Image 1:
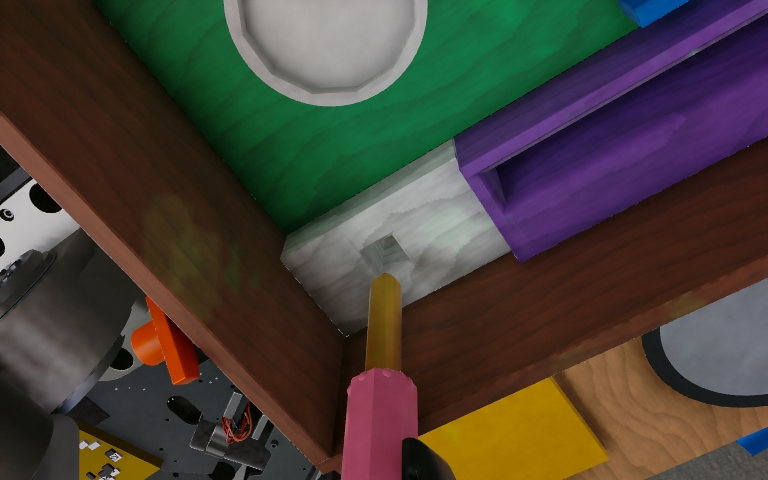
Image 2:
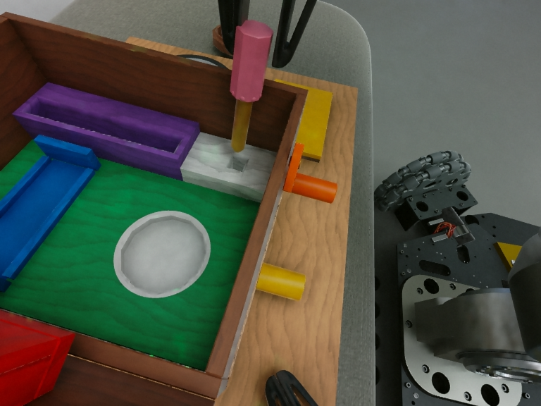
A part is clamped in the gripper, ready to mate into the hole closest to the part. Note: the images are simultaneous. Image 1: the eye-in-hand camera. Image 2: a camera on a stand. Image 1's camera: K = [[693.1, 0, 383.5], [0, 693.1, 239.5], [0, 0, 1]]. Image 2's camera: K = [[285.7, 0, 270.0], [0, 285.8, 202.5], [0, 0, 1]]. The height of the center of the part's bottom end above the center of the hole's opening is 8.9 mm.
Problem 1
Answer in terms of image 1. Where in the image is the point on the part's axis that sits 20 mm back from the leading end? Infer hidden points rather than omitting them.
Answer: (383, 350)

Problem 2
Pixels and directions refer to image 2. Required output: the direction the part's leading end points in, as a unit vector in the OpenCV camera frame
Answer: [-0.20, 0.58, 0.79]

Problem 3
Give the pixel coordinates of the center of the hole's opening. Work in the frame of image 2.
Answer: (237, 162)

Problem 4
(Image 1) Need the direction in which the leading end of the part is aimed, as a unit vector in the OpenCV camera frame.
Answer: [0.02, -0.60, 0.80]

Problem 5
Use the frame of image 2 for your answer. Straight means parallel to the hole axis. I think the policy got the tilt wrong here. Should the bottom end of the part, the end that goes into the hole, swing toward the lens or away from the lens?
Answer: away

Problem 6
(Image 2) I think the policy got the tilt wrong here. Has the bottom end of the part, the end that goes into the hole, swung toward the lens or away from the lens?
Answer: toward

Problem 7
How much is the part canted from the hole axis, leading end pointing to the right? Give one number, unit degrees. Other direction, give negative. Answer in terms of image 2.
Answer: -6

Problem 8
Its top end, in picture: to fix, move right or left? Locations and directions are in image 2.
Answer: left

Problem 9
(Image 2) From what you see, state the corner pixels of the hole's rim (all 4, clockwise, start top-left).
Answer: (232, 154), (248, 158), (243, 171), (226, 166)

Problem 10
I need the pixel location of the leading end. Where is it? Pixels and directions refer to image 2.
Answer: (237, 150)

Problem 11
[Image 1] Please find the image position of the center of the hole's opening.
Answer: (387, 257)

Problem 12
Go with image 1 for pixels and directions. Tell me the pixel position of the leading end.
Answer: (386, 278)

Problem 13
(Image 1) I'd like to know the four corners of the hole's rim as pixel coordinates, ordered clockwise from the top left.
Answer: (360, 252), (393, 233), (414, 262), (381, 279)

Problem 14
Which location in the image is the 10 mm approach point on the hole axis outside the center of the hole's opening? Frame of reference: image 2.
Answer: (237, 148)

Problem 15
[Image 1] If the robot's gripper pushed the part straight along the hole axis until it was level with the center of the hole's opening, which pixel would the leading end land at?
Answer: (387, 255)

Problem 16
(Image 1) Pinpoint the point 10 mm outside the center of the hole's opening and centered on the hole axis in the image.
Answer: (386, 282)

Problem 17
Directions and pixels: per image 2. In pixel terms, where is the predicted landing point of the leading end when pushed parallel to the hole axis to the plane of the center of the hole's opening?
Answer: (237, 162)

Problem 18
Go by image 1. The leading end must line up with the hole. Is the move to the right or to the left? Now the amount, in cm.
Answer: 0.0 cm
